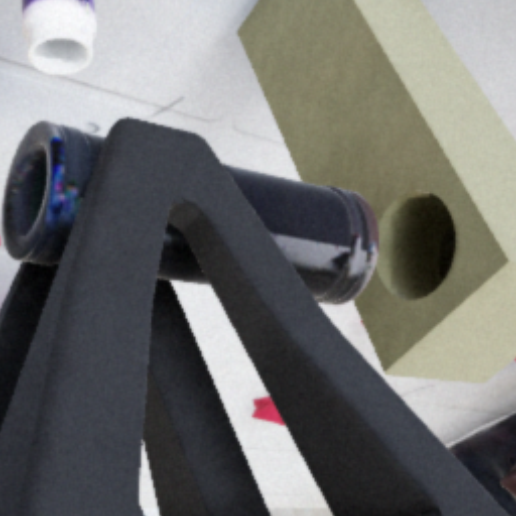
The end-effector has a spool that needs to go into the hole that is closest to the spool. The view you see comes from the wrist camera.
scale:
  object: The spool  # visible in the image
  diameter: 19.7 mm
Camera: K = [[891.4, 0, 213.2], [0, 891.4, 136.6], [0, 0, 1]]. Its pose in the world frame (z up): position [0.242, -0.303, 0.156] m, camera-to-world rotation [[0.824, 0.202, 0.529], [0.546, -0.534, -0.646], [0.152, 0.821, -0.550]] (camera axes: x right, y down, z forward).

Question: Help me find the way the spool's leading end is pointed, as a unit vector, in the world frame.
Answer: [1.00, 0.02, 0.01]

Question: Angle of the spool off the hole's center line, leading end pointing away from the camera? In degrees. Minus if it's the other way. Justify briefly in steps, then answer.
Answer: If it were straight, the spool would be seen about 49° from end-on
It's seen about 50° from end-on
Its back end leans 50 - 49 = 1° away from the camera, so its leading end points towards the camera
Answer: -1

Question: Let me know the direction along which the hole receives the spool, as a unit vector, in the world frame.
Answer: [1.00, 0.00, 0.00]

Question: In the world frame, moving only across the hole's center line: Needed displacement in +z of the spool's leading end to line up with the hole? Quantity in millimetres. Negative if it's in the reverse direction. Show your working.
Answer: Move down in the image ≈ -2.9 mm, along [0.00, -0.57, 0.82]
Move away from the camera ≈ 3.5 mm, along [0.00, -0.82, -0.57]
z: -2.9 × 0.82 + 3.5 × -0.57 = -4.4 mm
Answer: -4.4

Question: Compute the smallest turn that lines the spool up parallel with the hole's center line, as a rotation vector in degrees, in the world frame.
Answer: [0, 1, -1]

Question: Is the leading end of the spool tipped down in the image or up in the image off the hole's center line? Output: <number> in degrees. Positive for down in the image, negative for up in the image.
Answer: 0

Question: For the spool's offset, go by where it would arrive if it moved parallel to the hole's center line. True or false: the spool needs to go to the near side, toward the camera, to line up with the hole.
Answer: False

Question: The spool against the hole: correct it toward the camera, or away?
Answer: away
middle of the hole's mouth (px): [412, 244]
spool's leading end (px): [340, 247]
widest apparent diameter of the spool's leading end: 116 px
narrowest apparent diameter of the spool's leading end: 75 px
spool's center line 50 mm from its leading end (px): [73, 198]
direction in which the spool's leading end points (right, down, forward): [0.83, 0.20, 0.51]
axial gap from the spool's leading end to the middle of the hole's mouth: 20.6 mm
